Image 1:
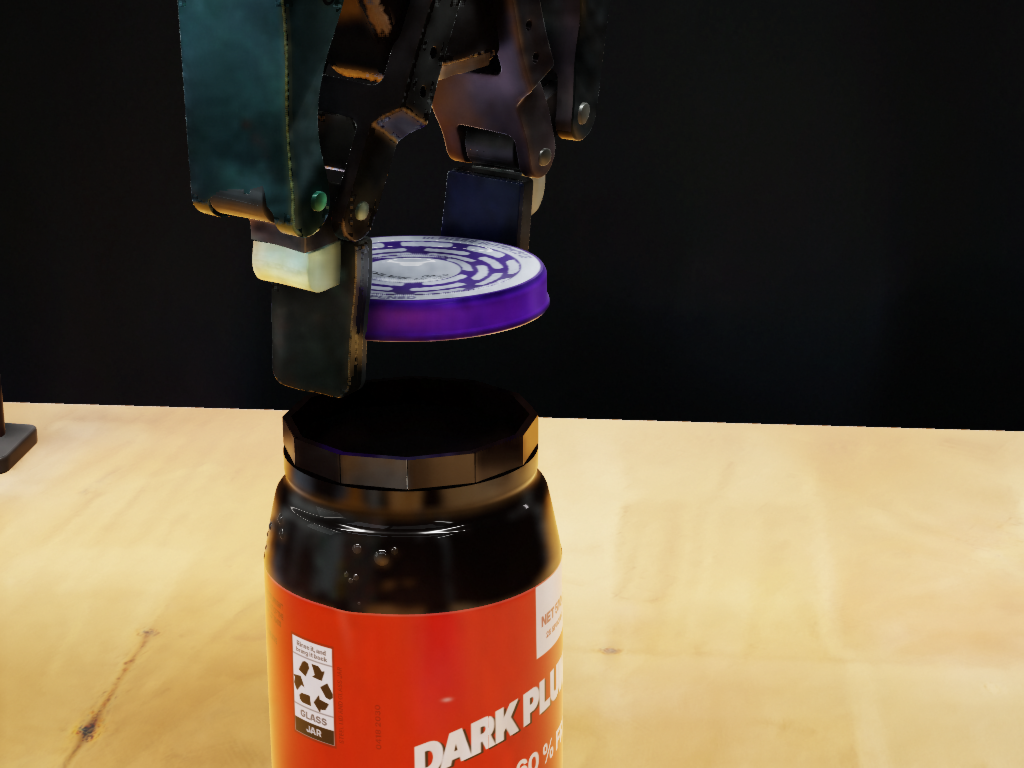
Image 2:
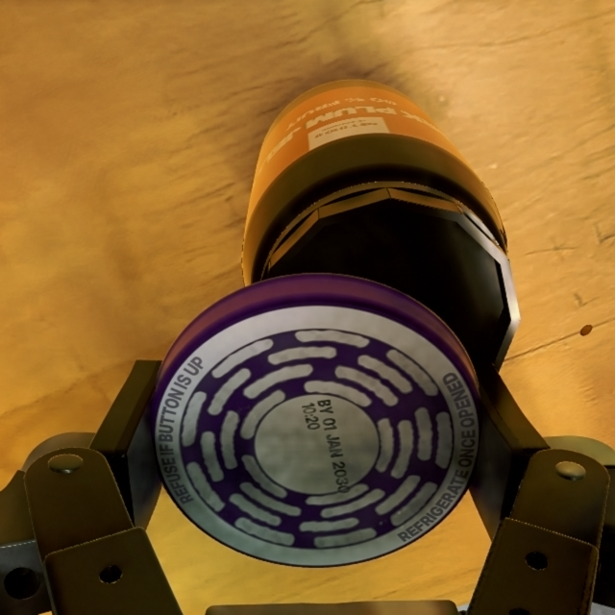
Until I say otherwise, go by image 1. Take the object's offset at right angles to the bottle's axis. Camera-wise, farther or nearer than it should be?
Farther

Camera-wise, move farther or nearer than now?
Nearer
